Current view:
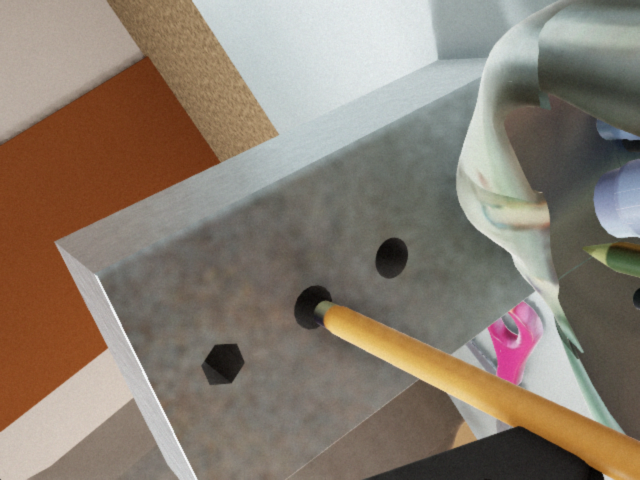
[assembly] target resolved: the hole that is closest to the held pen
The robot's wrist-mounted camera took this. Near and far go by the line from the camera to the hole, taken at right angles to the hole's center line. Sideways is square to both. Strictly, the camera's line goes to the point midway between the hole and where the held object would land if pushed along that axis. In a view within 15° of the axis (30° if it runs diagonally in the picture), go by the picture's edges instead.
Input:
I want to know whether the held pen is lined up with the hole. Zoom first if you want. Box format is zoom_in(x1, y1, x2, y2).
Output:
zoom_in(280, 260, 400, 380)
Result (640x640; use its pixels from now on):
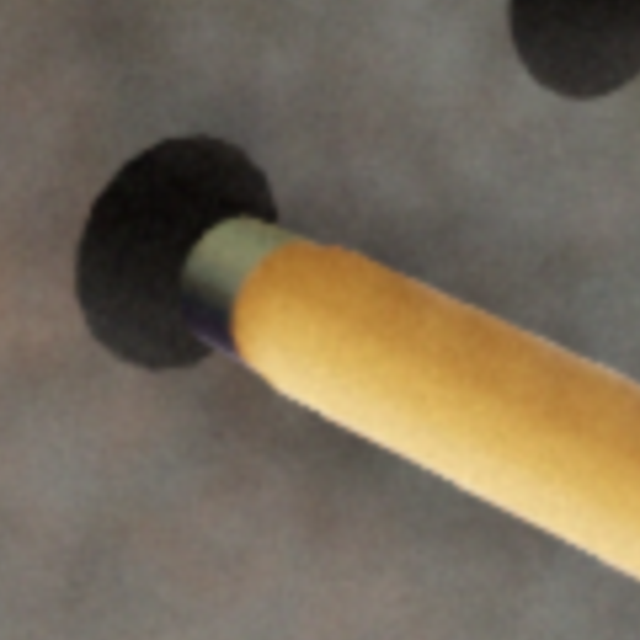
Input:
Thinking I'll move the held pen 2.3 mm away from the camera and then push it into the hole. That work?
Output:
Not yet. That move goes the wrong way. Tilt the held pen's rear end 3° toward the camera, pivoting on its leading end. Shift the held pen 2.3 mm toward the camera. Then slide it straight in.
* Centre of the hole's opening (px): (179, 253)
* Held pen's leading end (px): (218, 273)
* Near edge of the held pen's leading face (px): (172, 251)
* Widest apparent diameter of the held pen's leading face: 132 px
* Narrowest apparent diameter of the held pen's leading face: 98 px
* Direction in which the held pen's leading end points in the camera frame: [-0.59, -0.21, 0.78]
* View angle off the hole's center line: 37°
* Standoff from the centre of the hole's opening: 0.6 mm
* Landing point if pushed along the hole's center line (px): (211, 270)
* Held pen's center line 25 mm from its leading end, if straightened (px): (535, 428)
